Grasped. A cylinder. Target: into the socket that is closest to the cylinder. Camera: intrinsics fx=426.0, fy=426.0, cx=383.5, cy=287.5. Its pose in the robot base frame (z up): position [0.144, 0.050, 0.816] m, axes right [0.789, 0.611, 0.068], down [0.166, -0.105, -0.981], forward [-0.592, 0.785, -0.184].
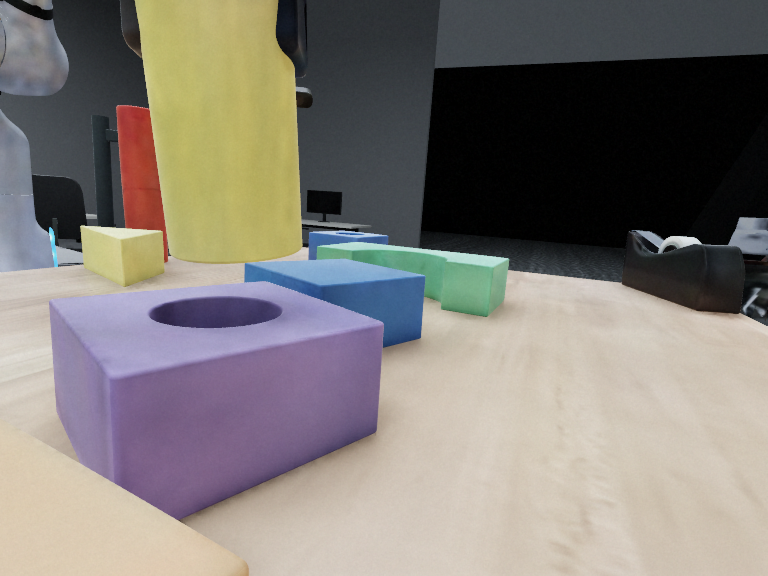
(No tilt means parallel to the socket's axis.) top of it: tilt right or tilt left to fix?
right
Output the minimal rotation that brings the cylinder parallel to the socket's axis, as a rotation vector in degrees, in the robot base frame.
[-7, -2, 0]
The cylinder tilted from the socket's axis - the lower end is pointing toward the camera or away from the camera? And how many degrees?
5° away
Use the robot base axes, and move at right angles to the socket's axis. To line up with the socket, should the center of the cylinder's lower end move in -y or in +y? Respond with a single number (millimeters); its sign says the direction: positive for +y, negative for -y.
-3
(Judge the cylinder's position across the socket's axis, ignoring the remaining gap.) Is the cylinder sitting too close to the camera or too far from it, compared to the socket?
Too close
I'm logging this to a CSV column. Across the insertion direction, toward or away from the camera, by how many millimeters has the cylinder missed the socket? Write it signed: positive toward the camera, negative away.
3
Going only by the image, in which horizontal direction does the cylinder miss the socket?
Rightward
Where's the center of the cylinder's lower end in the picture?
(239, 249)
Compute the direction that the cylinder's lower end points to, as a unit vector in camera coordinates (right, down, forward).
[-0.01, 0.96, 0.29]
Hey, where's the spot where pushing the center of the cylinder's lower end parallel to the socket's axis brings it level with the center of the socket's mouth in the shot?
(238, 312)
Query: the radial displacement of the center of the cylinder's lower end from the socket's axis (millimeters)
7
